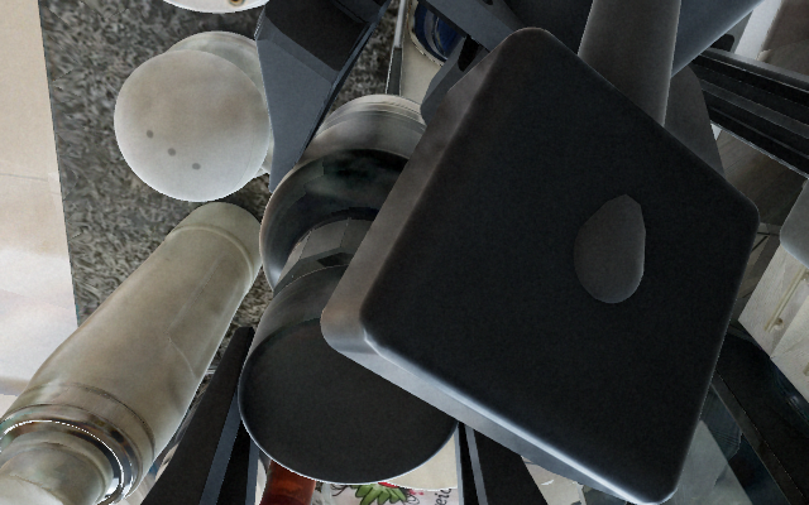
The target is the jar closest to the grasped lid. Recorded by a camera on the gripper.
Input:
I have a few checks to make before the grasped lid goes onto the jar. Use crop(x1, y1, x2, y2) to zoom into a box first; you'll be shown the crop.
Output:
crop(180, 110, 550, 480)
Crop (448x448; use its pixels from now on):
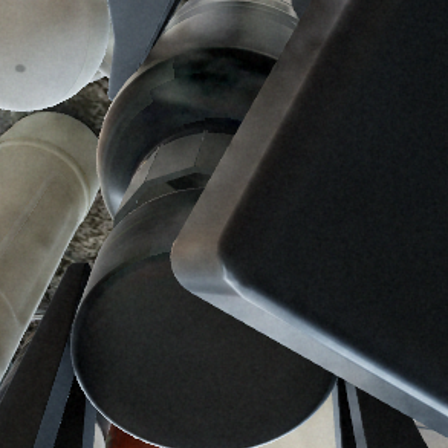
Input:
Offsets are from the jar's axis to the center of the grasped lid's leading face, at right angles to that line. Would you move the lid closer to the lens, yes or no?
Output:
Yes
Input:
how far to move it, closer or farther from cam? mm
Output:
closer, 1 mm
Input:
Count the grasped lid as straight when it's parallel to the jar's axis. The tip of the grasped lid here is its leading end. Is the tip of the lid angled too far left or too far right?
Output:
Too far left
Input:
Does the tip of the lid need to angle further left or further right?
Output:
Further right
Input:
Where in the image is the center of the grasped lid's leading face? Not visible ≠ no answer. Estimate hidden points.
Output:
(214, 289)
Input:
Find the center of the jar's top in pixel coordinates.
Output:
(208, 255)
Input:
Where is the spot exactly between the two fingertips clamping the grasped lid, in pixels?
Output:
(214, 270)
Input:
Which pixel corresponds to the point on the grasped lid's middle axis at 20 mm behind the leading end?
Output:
(209, 361)
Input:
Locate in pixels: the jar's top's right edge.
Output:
(306, 271)
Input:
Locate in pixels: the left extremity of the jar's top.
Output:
(109, 238)
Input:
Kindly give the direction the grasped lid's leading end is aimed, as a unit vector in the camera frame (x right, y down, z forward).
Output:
[-0.03, -0.46, 0.89]
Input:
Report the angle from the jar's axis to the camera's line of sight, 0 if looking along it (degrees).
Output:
35.7°
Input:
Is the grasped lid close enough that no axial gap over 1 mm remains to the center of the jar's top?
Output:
No
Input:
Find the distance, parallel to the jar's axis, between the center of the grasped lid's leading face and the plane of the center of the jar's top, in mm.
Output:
9 mm
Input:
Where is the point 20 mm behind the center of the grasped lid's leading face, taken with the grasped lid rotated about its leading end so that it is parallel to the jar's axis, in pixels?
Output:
(202, 362)
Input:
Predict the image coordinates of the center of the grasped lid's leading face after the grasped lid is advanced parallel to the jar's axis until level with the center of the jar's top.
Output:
(218, 263)
